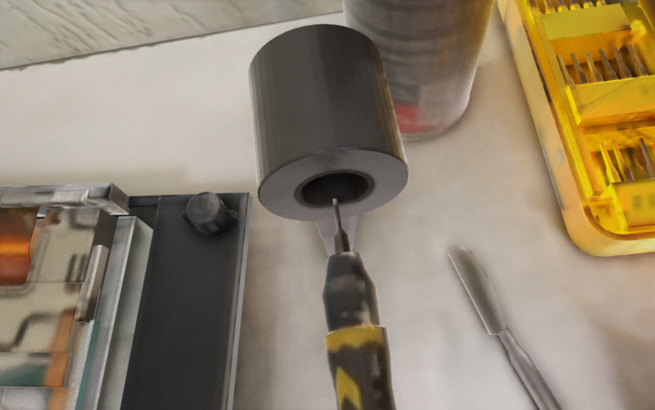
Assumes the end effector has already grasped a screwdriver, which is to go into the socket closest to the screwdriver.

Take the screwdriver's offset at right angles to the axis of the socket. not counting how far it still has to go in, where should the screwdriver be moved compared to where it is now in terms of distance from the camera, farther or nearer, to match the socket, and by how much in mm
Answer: nearer, 2.3 mm
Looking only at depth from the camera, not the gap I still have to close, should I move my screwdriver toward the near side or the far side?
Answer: Toward the near side.
